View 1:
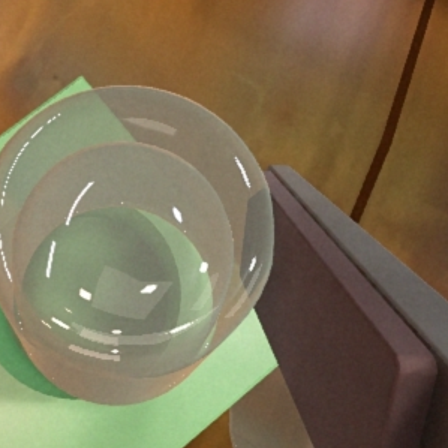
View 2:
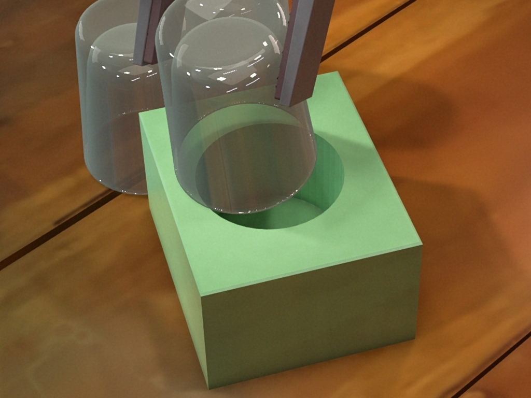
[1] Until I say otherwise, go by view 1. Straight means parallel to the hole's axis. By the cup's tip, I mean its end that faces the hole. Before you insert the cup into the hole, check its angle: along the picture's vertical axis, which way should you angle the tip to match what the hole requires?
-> Up
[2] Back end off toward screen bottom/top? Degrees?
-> Toward screen top, 9°
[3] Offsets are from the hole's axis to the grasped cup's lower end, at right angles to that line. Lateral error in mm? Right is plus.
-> 10 mm
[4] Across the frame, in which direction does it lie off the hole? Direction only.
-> right
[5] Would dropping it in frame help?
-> No
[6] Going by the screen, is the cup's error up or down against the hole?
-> The error is down on the screen.
